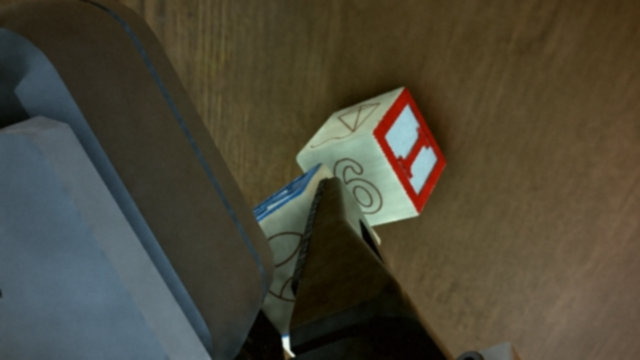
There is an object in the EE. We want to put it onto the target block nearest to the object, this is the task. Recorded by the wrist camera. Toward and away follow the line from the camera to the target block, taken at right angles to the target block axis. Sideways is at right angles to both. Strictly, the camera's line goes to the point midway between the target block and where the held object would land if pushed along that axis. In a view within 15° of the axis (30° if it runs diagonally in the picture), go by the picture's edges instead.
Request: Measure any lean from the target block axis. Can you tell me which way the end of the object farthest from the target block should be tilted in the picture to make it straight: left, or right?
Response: Left
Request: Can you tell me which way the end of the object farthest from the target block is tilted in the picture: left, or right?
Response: Right
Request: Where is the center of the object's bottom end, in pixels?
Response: (313, 226)
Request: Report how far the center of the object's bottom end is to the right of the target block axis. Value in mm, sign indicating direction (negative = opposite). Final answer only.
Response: -3
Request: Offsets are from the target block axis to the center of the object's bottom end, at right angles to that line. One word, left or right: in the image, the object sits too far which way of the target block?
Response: left
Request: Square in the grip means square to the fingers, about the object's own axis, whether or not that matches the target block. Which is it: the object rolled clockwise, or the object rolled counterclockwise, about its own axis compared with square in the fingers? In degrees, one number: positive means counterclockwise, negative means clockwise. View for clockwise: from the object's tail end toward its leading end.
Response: 9.3
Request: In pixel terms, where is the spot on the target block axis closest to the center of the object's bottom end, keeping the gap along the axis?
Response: (340, 207)
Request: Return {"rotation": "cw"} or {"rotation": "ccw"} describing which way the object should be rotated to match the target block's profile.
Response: {"rotation": "cw"}
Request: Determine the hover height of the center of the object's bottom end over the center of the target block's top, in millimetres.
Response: 11
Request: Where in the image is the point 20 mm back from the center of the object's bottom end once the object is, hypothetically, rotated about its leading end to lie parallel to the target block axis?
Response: (282, 269)
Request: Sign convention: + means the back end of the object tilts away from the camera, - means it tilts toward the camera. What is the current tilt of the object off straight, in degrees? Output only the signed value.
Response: -24.8
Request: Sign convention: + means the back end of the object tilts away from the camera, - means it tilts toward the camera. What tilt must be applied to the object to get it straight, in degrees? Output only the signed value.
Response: +24.8
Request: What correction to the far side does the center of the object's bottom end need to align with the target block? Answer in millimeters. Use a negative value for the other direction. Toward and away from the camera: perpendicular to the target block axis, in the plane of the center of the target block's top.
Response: -13
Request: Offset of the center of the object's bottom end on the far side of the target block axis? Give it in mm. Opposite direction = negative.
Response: 13
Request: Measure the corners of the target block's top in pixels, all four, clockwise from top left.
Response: (292, 158), (371, 131), (420, 217), (340, 234)
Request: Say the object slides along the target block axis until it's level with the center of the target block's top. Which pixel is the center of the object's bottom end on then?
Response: (327, 206)
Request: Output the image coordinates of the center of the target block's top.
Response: (355, 187)
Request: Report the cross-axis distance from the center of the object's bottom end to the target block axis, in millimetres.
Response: 14
